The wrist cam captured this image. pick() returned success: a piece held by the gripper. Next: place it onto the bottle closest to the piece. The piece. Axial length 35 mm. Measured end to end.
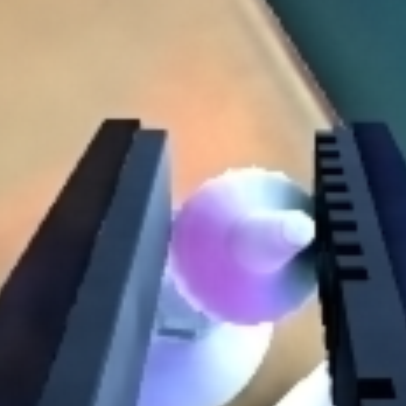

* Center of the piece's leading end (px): (239, 250)
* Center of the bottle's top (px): (184, 285)
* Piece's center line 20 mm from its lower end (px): (264, 239)
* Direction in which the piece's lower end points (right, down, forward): [-0.19, 0.08, 0.98]
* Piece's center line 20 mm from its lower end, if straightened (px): (267, 192)
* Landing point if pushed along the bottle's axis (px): (217, 298)
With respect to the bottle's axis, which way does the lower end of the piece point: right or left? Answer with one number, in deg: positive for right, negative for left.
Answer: +0.3
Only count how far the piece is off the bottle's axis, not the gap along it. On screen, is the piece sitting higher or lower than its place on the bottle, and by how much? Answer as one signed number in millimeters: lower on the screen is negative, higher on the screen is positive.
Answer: -1.5 mm
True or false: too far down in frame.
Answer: True
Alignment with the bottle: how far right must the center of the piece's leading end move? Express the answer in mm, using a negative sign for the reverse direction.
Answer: -4.6
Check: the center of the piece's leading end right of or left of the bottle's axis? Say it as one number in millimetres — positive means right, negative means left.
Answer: +4.6
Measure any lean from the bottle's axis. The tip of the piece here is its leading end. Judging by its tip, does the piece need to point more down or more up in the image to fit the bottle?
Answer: down
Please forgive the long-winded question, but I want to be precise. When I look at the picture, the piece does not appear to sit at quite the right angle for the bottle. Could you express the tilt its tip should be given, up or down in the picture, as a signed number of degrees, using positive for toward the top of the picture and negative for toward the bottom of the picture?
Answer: -12.6°
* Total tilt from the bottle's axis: 12.6 degrees
